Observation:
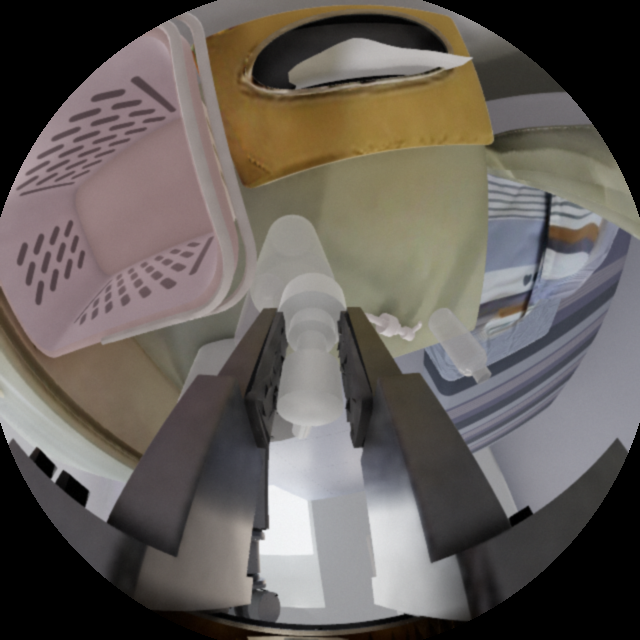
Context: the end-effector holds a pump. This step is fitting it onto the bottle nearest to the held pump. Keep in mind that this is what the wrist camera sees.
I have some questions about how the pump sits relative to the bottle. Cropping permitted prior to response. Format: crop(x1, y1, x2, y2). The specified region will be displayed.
crop(110, 190, 420, 500)
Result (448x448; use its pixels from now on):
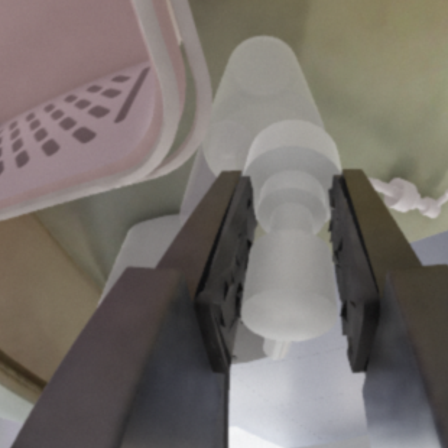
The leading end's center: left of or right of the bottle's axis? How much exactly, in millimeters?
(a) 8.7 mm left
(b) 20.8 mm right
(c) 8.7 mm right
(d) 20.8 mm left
c
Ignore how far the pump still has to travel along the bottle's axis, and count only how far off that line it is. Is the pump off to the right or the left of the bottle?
It's off to the right.
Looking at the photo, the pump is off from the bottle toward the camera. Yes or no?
Yes
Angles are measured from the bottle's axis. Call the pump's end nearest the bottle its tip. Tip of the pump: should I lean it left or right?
Left.
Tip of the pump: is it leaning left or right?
Right.
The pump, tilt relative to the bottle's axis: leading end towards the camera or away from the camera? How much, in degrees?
0.2 degrees towards
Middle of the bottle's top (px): (264, 163)
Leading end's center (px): (293, 160)
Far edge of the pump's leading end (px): (296, 196)
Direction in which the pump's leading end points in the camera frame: [0.00, -0.59, 0.81]
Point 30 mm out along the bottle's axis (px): (267, 223)
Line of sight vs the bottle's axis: 31.3 degrees
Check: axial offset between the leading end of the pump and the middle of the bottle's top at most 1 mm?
No
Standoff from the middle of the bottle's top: 16.2 mm
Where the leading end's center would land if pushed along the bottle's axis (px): (289, 134)
